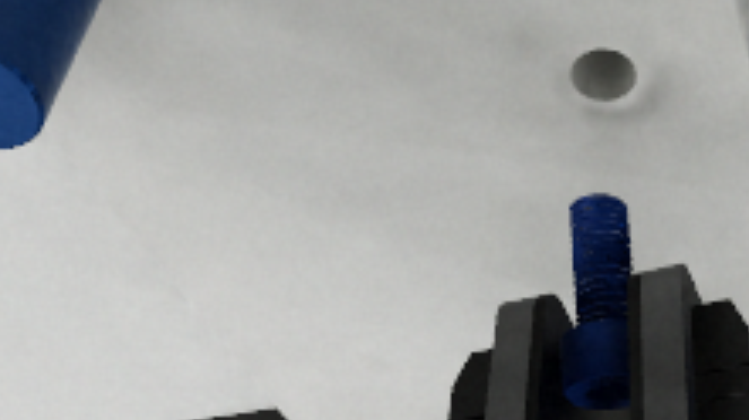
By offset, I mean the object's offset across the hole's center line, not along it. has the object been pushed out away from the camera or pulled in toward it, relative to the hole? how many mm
pushed out away from the camera, 5.4 mm
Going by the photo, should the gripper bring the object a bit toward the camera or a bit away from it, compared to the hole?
A bit toward the camera, 5.4 mm.
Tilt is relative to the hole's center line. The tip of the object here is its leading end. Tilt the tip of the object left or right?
Right
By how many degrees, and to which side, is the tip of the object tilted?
5.7° to the left
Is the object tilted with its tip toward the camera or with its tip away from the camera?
It's tilted 15.7° with its tip toward the camera.
